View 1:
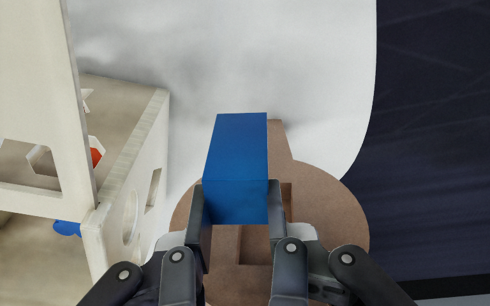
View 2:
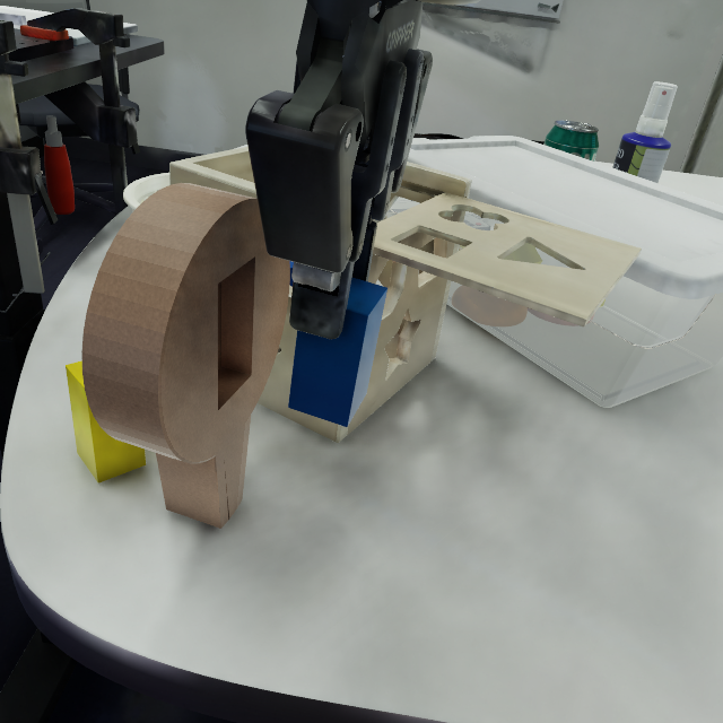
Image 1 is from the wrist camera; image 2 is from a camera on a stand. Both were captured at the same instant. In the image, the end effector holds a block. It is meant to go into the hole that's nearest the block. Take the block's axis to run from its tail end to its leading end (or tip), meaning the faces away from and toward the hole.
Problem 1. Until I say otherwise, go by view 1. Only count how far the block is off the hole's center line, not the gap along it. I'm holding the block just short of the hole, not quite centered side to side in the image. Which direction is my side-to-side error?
Leftward.
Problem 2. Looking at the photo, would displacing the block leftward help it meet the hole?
No
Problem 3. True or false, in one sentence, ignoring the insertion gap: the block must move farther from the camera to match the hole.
False, it must not move farther from the camera.
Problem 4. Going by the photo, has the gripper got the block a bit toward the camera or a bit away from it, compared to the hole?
A bit away from the camera, 2 mm.
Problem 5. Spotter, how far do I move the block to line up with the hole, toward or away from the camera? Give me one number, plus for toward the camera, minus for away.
+2 mm
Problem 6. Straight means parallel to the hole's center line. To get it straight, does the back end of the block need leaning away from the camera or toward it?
Toward the camera
